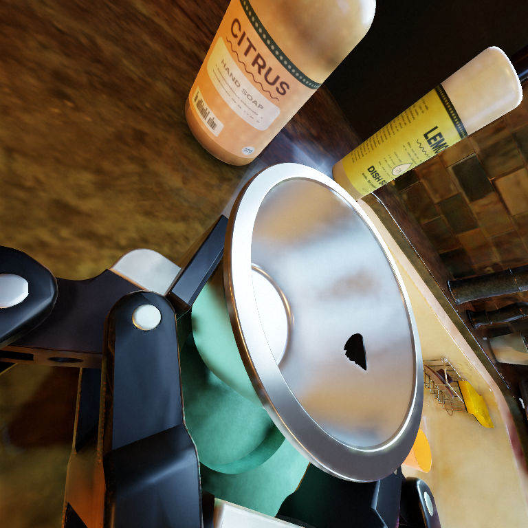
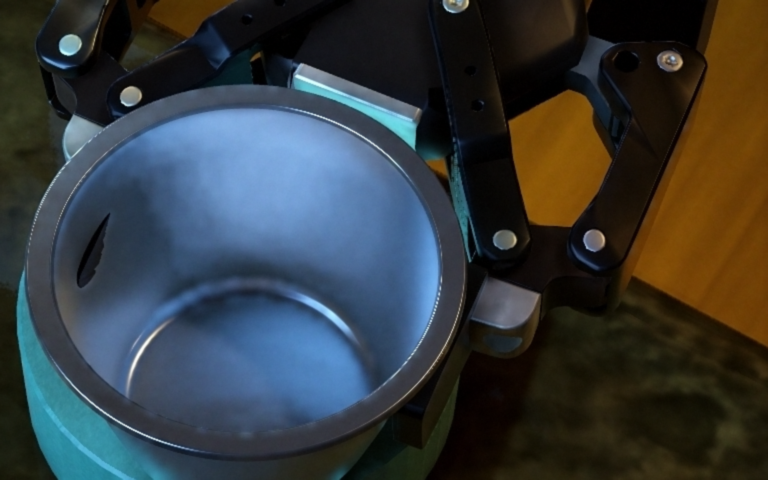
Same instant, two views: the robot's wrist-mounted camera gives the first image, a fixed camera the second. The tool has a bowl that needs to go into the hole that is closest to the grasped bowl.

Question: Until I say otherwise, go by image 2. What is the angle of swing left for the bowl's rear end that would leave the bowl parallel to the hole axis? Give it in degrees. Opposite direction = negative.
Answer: 0

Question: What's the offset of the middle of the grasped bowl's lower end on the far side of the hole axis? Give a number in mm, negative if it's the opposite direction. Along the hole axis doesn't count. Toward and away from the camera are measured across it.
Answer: -25.0

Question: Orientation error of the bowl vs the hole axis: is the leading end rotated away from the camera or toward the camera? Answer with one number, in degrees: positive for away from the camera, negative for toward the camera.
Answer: 0

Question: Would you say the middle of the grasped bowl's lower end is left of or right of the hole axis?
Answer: right

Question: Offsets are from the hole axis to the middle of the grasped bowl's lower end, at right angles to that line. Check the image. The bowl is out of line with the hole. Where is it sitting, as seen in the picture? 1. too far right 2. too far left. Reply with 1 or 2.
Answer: 1
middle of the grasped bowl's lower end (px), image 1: (248, 318)
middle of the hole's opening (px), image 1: (248, 375)
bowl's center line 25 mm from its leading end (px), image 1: (283, 309)
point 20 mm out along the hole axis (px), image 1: (278, 375)
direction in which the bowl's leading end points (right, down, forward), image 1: [-0.63, 0.33, 0.70]
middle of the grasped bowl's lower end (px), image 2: (247, 398)
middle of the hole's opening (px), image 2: (243, 304)
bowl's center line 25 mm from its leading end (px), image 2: (247, 341)
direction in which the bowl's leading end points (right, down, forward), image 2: [-0.05, 0.55, 0.84]
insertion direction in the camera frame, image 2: [-0.05, 0.55, 0.84]
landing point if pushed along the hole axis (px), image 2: (247, 398)
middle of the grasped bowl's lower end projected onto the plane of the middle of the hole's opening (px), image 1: (247, 319)

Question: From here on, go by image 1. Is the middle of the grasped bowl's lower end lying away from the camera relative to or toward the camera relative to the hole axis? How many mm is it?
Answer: away, 2.7 mm

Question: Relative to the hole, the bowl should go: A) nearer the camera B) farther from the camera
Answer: A
